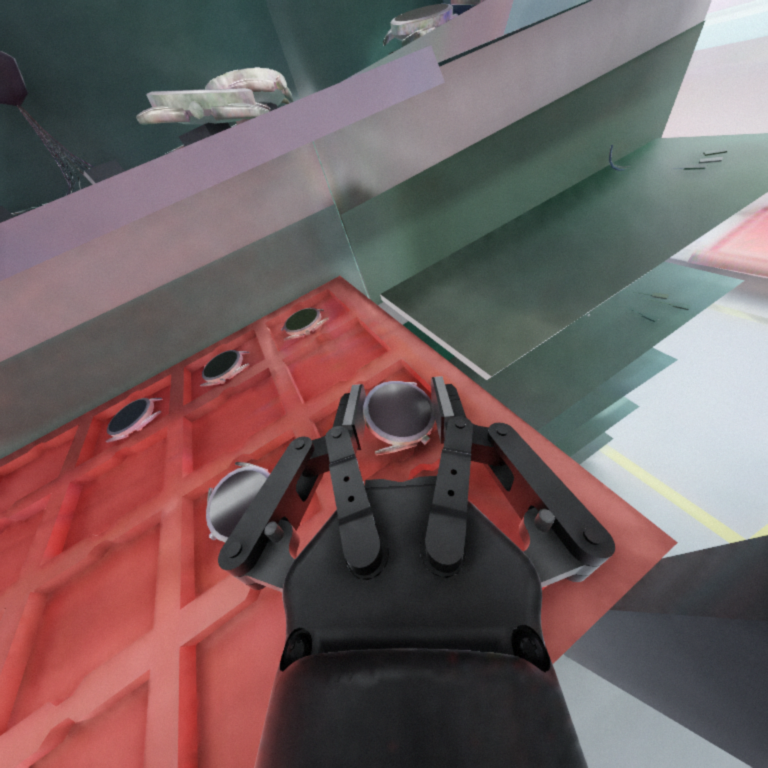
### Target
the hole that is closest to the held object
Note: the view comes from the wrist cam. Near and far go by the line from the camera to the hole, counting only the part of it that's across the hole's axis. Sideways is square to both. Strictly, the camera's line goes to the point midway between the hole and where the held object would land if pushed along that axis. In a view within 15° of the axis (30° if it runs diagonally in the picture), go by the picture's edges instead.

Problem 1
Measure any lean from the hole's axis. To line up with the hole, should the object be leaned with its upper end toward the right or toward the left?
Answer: Its upper end should be leaned toward the left.

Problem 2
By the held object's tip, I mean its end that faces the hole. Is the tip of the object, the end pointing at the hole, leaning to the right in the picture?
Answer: No

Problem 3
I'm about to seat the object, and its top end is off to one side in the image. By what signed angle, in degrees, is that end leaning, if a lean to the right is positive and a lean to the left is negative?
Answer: 19°

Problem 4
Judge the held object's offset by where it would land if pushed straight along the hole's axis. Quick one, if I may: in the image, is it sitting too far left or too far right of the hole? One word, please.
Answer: right

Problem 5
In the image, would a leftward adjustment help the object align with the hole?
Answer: Yes

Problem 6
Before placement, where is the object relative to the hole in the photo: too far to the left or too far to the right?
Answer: It's too far to the right.

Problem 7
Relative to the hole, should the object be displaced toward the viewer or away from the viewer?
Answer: Away from the viewer

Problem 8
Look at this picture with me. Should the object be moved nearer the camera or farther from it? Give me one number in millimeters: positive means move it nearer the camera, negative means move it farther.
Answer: -16.6 mm

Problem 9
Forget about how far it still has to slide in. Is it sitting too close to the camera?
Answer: Yes

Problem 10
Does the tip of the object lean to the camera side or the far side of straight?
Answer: It leans to the far side, by 9°.
